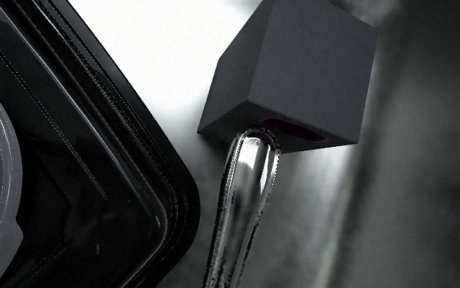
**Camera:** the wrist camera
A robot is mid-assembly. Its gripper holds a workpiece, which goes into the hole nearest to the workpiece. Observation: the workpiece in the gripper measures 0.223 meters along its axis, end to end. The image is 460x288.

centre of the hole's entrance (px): (293, 130)
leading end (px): (262, 127)
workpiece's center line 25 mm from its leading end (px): (246, 187)
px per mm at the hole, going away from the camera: 0.8
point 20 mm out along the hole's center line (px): (282, 181)
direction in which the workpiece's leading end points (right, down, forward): [0.27, -0.93, 0.25]
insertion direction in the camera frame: [0.26, -0.95, 0.19]
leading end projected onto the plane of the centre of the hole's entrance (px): (262, 126)
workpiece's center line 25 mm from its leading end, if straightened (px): (246, 188)

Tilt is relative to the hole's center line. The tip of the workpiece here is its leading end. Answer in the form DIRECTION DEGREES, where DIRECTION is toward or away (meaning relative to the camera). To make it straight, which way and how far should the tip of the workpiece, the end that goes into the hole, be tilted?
toward 3.7

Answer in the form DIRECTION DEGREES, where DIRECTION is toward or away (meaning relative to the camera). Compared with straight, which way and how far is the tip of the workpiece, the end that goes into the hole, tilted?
away 3.7

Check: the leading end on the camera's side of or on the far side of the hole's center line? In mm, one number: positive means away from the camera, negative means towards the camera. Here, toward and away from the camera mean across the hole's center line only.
+4.9

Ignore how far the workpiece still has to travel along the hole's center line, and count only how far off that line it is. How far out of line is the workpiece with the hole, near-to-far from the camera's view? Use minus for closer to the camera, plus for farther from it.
+4.9 mm
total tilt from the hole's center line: 3.7°
